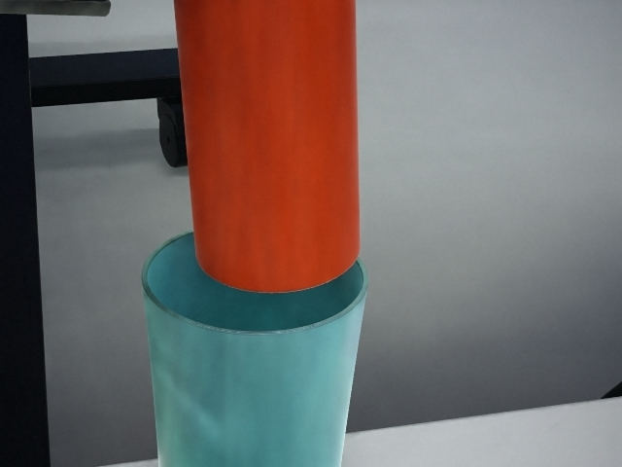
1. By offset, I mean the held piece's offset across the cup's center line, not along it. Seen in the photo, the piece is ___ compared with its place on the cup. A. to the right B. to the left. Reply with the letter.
A
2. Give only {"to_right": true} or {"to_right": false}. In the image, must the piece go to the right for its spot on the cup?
{"to_right": false}
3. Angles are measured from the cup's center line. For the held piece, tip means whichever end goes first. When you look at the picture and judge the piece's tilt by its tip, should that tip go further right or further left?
The tip should go further left.
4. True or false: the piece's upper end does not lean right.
true
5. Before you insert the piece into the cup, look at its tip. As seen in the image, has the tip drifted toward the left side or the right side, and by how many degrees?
The right side, 4 degrees
